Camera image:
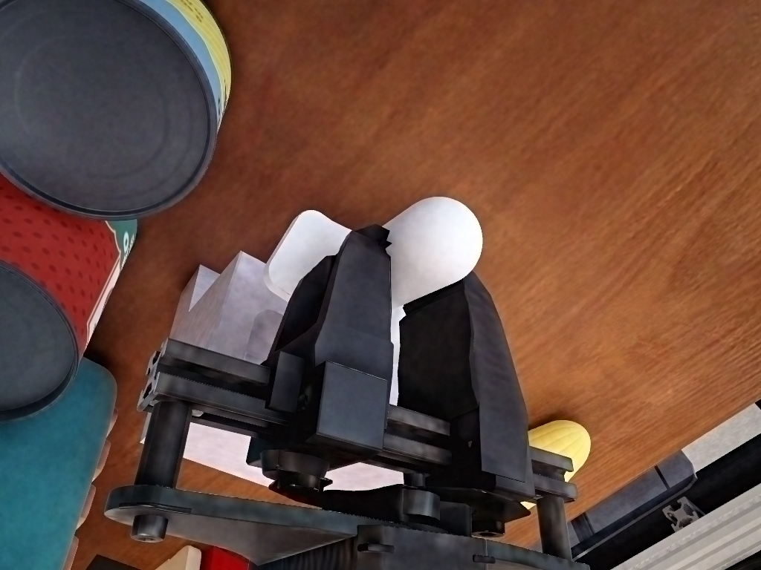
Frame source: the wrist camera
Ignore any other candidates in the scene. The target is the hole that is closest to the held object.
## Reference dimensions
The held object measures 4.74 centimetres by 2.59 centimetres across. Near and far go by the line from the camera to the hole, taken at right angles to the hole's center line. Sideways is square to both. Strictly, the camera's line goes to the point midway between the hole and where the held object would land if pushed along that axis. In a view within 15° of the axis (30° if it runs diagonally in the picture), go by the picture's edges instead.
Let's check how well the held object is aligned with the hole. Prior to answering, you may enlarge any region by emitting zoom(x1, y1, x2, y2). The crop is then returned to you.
zoom(90, 90, 520, 520)
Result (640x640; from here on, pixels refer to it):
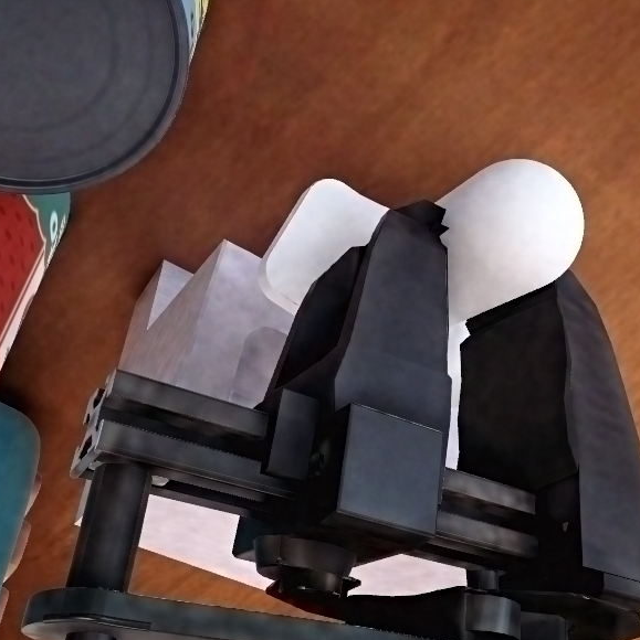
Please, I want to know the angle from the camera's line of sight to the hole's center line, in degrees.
41
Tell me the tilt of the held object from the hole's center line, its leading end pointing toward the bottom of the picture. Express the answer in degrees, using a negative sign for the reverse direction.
-7
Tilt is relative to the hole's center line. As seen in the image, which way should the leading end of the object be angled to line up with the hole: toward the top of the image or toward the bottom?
bottom
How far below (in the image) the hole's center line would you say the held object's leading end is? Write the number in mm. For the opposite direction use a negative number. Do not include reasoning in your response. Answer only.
-13.2
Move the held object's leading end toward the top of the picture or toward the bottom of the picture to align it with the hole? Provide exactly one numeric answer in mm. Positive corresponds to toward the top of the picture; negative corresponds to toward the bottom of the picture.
-13.2
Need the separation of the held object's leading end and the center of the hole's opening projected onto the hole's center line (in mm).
28.8
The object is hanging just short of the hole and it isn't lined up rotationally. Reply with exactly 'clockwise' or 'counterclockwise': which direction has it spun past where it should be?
clockwise
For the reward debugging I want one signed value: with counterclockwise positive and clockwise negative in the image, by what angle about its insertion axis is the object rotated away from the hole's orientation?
-9°
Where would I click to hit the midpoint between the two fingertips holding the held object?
(468, 250)
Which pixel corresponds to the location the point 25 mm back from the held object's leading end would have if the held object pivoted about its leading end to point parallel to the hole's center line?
(465, 228)
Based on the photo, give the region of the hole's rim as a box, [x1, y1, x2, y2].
[219, 317, 439, 520]
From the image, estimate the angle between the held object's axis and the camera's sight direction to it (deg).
28
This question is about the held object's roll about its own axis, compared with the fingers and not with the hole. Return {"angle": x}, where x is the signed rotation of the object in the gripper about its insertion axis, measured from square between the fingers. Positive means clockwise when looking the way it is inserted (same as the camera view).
{"angle": 14}
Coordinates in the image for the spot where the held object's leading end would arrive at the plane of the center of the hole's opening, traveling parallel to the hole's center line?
(307, 366)
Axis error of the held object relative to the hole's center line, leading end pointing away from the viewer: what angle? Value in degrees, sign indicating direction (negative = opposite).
+20
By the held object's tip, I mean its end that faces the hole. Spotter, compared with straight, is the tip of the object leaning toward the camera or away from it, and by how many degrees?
Away from the camera, 20°
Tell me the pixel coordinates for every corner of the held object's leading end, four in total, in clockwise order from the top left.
(312, 175), (503, 311), (453, 421), (244, 285)
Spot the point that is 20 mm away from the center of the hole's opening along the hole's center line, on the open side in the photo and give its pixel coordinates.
(395, 377)
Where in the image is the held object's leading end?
(383, 299)
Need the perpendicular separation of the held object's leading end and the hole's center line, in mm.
13.3
